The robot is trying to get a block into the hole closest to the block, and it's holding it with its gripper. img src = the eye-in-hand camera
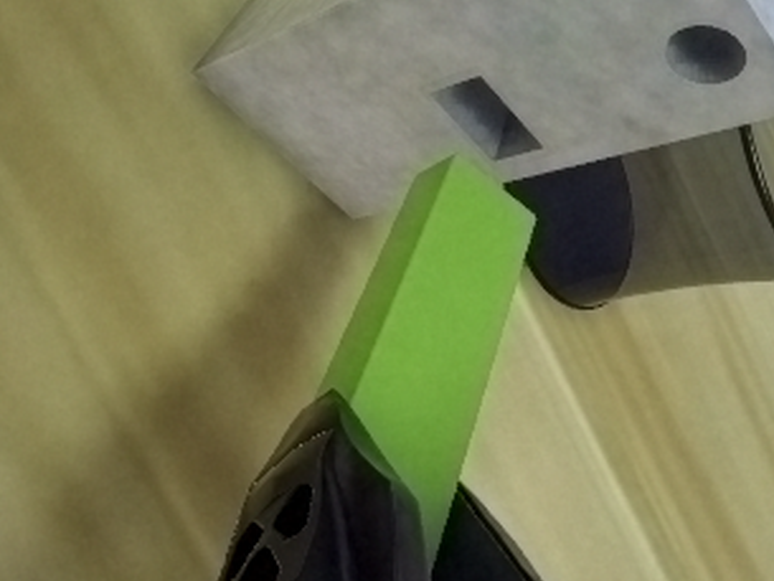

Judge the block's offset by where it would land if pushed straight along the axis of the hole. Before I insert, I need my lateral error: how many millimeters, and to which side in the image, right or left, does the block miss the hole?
3.5 mm, right
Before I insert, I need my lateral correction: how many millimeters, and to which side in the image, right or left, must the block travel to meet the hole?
3.5 mm, left
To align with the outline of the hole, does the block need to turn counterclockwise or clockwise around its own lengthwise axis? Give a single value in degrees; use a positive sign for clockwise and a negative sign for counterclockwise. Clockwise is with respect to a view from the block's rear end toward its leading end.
11
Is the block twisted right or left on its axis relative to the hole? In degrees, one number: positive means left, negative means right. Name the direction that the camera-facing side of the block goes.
11
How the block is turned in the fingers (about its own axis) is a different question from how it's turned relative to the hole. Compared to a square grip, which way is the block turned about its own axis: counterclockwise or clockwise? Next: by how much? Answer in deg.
Counterclockwise, 12°
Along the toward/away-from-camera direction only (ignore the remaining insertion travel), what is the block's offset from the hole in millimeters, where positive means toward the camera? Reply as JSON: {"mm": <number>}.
{"mm": -3.0}
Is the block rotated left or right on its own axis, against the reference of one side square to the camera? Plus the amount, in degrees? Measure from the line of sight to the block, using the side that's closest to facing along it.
Right, 29°
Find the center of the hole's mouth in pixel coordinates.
(486, 120)
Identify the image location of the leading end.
(476, 194)
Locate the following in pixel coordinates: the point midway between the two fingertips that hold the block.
(380, 434)
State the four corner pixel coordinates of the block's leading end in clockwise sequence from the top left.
(415, 172), (457, 149), (538, 216), (494, 234)
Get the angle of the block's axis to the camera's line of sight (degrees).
56°
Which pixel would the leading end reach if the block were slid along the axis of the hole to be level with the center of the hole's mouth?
(498, 133)
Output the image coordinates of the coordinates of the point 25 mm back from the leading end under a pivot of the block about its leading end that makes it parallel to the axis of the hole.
(437, 302)
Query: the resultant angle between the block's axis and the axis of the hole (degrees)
1°
